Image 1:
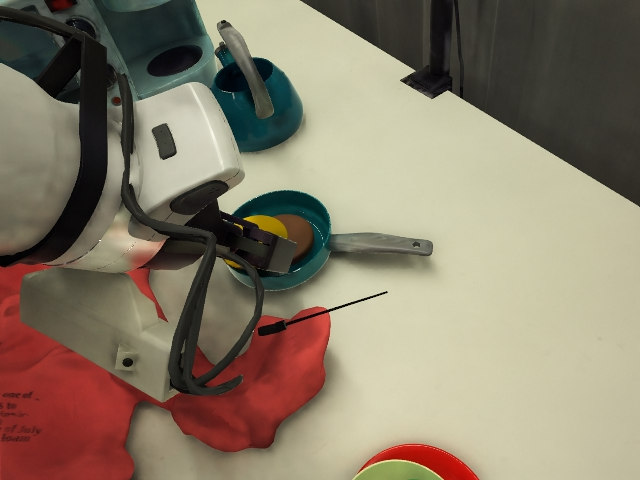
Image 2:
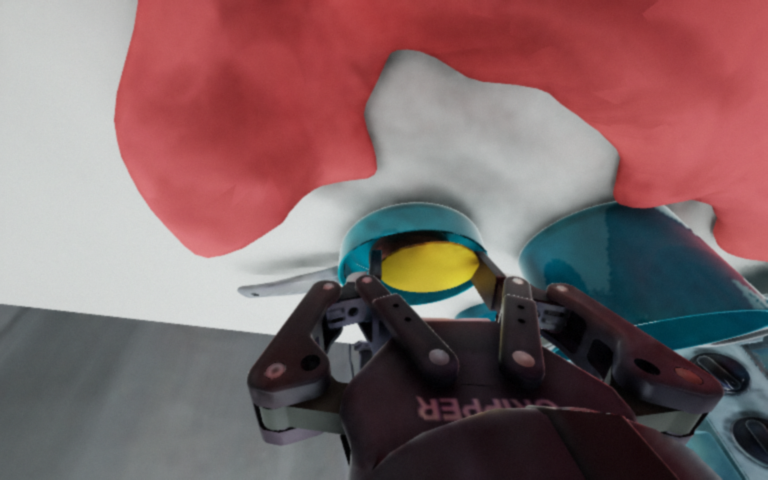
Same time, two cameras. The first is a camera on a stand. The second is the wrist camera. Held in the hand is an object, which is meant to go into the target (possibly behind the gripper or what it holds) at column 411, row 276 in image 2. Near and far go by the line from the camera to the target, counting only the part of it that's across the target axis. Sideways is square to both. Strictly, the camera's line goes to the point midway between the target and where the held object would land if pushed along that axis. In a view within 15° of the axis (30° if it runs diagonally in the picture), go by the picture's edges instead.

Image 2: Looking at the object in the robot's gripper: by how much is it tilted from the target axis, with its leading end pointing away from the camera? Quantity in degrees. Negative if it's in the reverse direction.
-1
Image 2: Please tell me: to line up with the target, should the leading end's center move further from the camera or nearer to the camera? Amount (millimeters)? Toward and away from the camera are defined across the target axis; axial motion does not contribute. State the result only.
Further, 22.4 mm
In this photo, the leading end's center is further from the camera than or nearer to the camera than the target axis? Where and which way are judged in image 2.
Nearer
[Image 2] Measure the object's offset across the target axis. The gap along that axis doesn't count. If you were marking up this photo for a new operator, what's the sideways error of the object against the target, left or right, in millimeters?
Right, 11.4 mm
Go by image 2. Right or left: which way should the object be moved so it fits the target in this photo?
left
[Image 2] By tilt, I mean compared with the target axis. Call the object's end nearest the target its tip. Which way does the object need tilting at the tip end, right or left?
Left
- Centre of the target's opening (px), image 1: [274, 231]
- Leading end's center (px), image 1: [253, 242]
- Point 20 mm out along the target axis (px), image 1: [269, 217]
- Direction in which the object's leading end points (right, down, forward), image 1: [0.12, 0.64, 0.76]
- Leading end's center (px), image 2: [427, 268]
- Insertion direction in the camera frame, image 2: [-0.04, -0.80, 0.60]
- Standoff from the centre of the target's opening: 7.9 mm
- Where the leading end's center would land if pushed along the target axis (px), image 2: [425, 258]
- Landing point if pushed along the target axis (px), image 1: [256, 247]
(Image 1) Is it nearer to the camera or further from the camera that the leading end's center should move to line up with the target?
Further
